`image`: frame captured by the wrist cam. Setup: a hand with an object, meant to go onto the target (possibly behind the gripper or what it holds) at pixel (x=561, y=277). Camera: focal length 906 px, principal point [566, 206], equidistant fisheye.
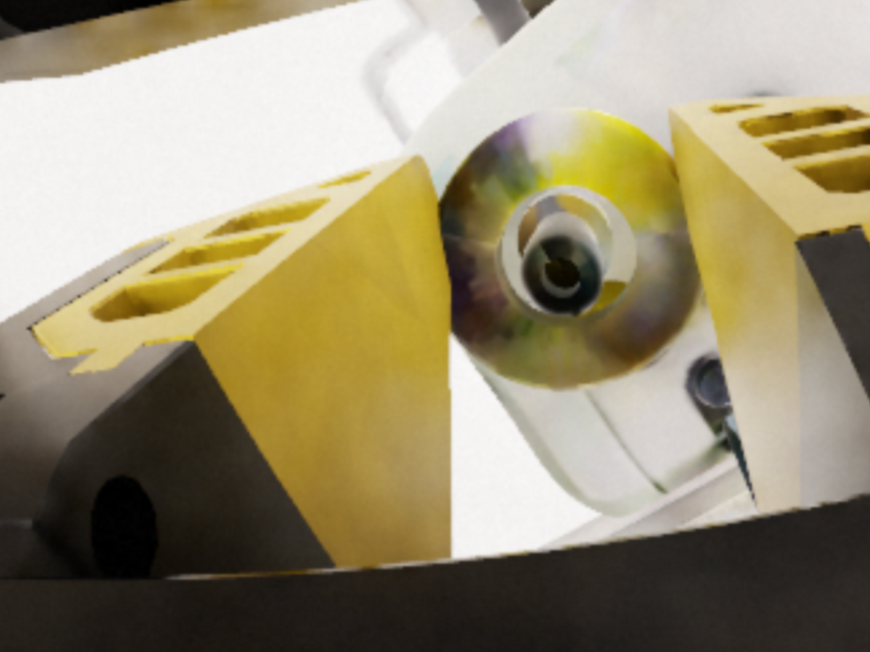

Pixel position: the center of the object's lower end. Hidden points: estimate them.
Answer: [565, 248]
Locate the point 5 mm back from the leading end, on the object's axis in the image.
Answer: [563, 257]
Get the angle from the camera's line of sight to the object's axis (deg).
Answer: 12
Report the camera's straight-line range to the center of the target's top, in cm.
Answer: 12.1 cm
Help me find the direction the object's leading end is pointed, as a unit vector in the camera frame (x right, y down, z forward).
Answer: [0.05, -0.16, 0.99]
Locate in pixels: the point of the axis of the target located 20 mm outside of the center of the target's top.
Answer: [555, 315]
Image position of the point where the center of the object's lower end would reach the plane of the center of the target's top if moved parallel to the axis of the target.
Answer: [566, 246]
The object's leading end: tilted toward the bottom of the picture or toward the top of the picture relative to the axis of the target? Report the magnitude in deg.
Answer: 2° up
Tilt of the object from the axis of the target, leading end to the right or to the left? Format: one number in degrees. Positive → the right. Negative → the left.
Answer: 1
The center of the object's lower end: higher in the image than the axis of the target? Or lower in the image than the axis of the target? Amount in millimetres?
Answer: 4.3 mm higher
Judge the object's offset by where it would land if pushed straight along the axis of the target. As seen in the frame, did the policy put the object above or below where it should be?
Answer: Above
